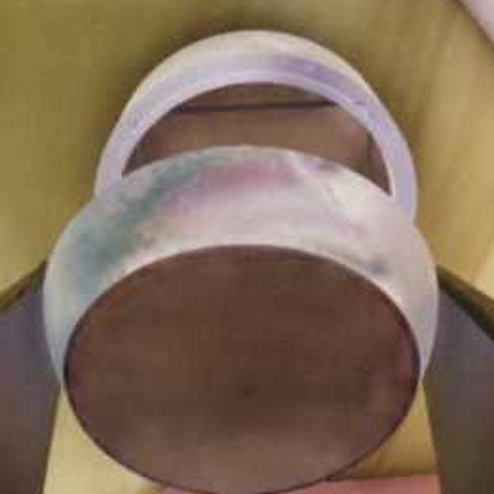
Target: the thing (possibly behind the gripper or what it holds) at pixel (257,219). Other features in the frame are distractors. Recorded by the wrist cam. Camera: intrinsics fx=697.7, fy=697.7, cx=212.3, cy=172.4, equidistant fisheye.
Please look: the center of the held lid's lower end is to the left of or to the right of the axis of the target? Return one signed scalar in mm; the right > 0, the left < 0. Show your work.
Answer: Leading end at [240, 327], target at [257, 219]
Gap along the axis ≈ 34.1 mm
Pushed straight on, it lands at [239, 238]
Its miss has a component of 18.0 px to the left
Scale that way ≈ 4.37 px/mm
Offset = 18.0 / 4.37 = 4.1 mm
Answer: -4.1

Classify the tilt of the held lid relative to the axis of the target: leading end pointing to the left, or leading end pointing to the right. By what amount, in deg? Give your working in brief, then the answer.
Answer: Leading end at [240, 327]
10 mm back along its center line: [241, 363]
If it were straight, that would be at [240, 361]
The difference has a component of 0.2 px to the right
At about 5.65 px/mm, that's 0.2 / 5.65 = 0.0 mm
Its rear end leans asin(0.0 / 10) = 0° that way
Answer: 0 degrees

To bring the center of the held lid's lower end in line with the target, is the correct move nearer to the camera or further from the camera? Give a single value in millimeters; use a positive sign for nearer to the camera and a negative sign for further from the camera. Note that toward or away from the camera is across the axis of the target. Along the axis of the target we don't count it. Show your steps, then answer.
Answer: Leading end at [240, 327], target at [257, 219]
Gap along the axis ≈ 34.1 mm
Pushed straight on, it lands at [239, 238]
Its miss has a component of 18.5 px further from the camera
Scale that way ≈ 3.82 px/mm
Offset = 18.5 / 3.82 = 4.8 mm
Answer: 4.8

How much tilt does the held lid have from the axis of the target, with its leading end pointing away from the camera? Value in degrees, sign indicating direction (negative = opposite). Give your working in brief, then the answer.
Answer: If it were straight, the held lid would be seen about 37° from end-on
It's seen about 40° from end-on
Its rear end leans 40 - 37 = 3° further from the camera, so its leading end points nearer to the camera
Answer: -3
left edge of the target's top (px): [107, 224]
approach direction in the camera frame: [0.03, -0.41, 0.91]
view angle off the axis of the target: 28 degrees
